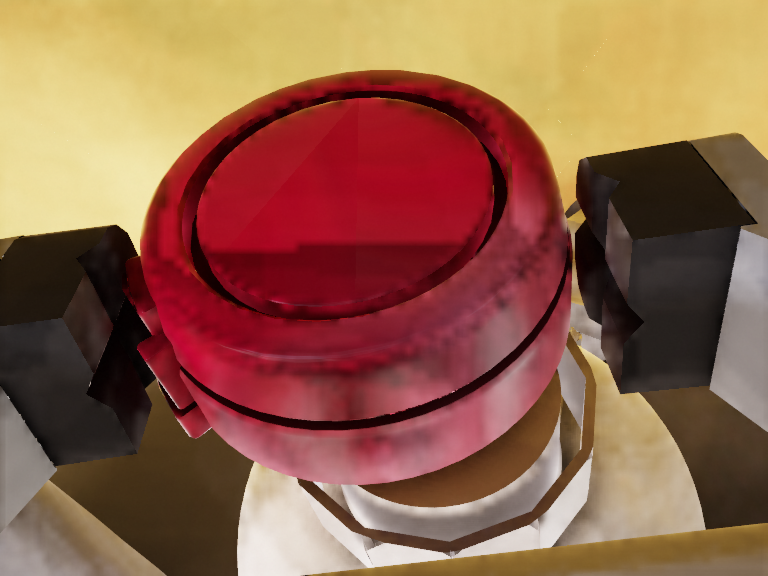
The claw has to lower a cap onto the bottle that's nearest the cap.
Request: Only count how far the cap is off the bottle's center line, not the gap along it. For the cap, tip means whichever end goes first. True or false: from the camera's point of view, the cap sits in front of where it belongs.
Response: False
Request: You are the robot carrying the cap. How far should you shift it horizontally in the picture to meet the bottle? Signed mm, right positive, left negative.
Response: +6 mm
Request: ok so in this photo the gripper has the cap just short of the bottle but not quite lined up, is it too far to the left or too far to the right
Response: too far to the left
